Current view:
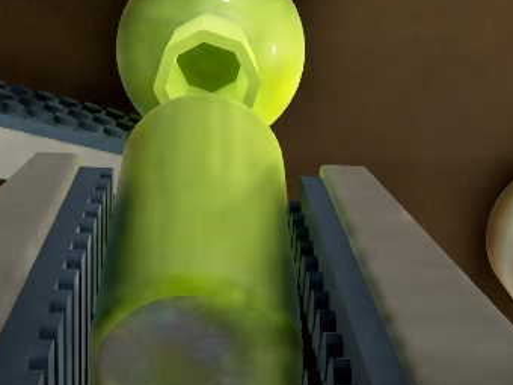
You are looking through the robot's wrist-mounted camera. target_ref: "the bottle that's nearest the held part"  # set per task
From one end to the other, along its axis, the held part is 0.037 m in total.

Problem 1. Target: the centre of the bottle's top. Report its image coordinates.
(207, 84)
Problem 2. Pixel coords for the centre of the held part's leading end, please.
(202, 166)
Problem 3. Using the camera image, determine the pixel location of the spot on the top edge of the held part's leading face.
(201, 90)
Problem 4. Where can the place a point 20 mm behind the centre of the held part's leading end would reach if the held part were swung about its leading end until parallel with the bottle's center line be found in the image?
(200, 208)
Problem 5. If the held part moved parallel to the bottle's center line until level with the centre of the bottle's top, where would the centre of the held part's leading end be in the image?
(204, 135)
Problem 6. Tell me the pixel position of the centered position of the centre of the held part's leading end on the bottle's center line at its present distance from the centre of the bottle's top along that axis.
(205, 107)
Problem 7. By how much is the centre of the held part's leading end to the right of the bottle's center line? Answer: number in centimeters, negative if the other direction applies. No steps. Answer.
0.0
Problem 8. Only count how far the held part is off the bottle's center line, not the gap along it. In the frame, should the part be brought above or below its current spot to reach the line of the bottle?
Above
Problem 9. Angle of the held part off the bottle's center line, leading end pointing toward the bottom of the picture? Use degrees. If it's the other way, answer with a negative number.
-16
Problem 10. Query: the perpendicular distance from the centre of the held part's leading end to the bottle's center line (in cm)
0.6
